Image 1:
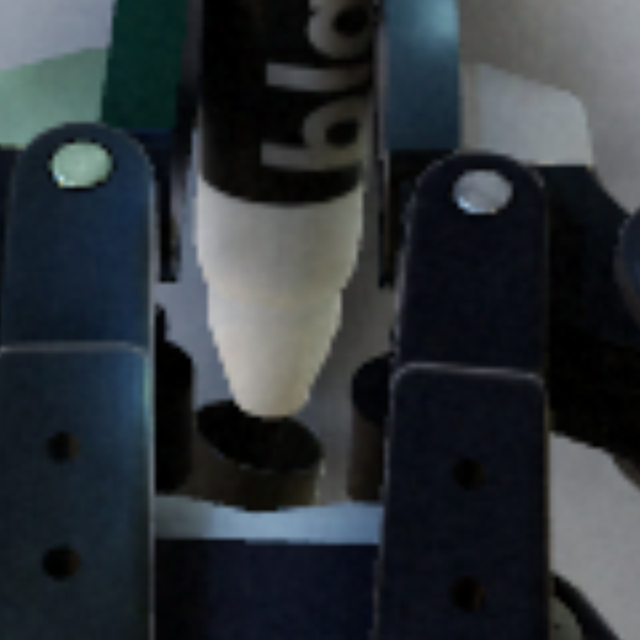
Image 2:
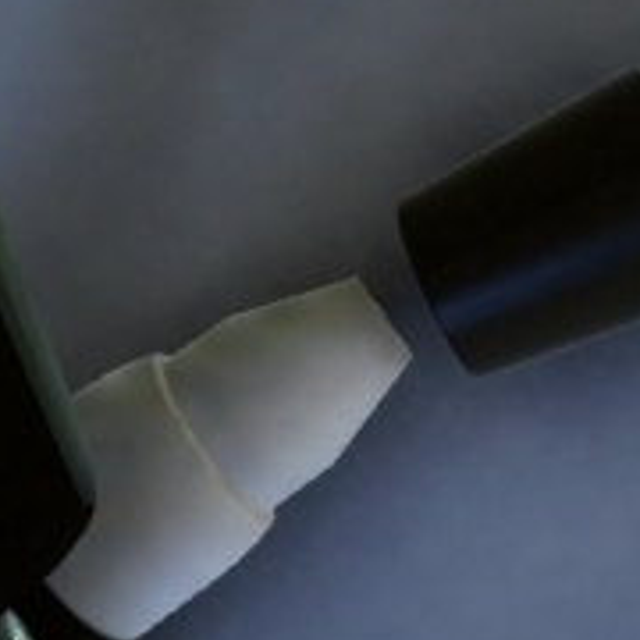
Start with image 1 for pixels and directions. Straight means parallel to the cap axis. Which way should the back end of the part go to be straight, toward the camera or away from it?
Away from the camera, by 8°.

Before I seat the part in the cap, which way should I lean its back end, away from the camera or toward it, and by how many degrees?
Away from the camera, by 8 degrees.

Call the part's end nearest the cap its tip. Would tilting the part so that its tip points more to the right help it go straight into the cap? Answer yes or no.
no

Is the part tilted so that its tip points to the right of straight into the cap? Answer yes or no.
yes
